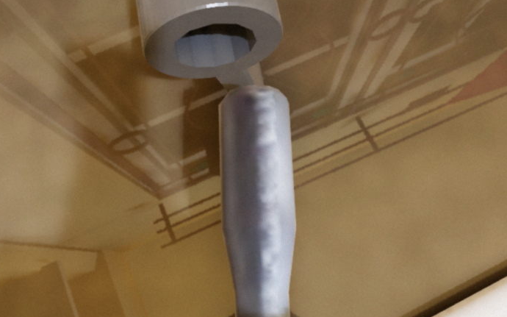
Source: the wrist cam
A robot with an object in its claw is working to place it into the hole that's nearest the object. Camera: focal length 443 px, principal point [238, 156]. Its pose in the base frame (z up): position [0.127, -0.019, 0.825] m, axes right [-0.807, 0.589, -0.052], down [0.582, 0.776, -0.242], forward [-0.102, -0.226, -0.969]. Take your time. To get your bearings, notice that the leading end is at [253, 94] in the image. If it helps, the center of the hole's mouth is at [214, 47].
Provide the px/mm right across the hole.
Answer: 4.0
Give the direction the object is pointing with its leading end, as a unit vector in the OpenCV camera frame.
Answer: [-0.04, -0.98, 0.21]
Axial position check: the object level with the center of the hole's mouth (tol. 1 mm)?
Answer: No
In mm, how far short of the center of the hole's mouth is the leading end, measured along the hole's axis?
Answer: 14 mm
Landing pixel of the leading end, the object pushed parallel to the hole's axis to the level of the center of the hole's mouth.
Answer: [242, 43]
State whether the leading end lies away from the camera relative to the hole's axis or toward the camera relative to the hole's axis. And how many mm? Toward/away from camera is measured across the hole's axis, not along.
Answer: Away, 1 mm
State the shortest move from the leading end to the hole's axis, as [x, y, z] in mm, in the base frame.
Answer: [6.4, -3.1, 0.6]
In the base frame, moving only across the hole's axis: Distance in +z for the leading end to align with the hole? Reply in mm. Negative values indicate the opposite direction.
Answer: 1
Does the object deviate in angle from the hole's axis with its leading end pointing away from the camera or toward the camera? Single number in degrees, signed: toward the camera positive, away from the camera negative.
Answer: 2
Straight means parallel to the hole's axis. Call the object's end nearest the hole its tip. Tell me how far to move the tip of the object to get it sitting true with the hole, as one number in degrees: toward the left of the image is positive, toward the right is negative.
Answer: 8°
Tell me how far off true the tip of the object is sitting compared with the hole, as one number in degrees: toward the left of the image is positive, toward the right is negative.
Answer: -8°
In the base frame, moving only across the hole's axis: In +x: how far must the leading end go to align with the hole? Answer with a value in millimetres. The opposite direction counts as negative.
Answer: 6
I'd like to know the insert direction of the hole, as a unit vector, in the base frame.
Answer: [-0.44, -0.90, 0.00]
